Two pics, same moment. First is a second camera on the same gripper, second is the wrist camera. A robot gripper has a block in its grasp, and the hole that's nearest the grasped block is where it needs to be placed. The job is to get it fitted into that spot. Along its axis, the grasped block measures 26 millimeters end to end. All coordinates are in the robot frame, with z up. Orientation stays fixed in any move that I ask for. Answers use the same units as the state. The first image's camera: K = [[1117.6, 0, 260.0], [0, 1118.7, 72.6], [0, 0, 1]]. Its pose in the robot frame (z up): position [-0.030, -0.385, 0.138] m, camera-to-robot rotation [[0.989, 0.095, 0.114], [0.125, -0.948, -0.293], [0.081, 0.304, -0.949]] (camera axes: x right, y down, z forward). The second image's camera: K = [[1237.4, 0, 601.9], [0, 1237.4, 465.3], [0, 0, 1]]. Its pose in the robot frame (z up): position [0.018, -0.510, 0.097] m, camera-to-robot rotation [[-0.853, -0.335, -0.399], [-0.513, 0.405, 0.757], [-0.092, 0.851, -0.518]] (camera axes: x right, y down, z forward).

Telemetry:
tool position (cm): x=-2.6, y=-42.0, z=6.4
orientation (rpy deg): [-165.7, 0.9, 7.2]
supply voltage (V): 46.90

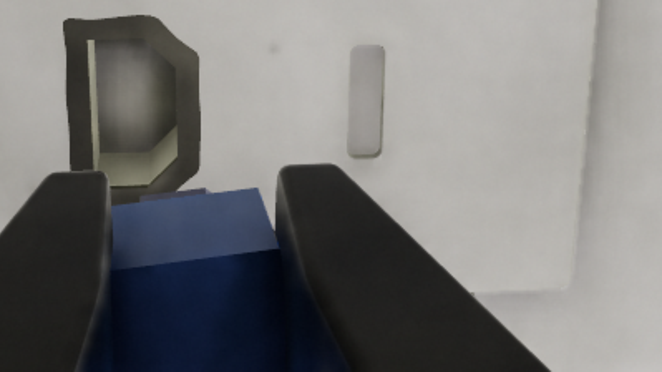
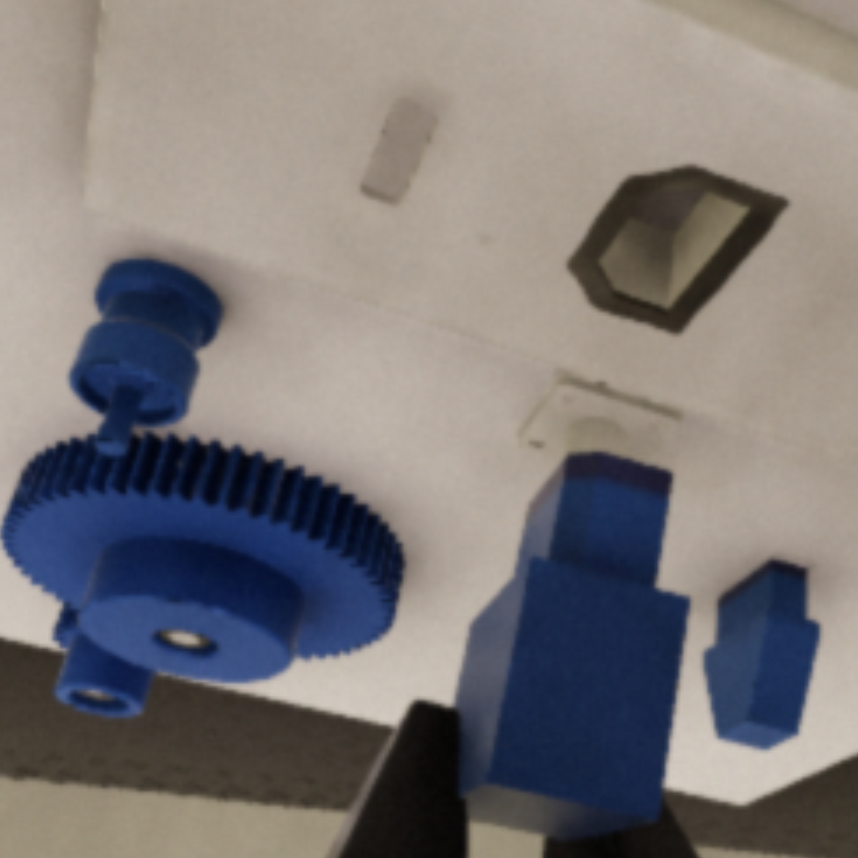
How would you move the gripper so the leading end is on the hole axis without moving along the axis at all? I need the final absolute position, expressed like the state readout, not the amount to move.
x=-3.3, y=-41.7, z=6.4
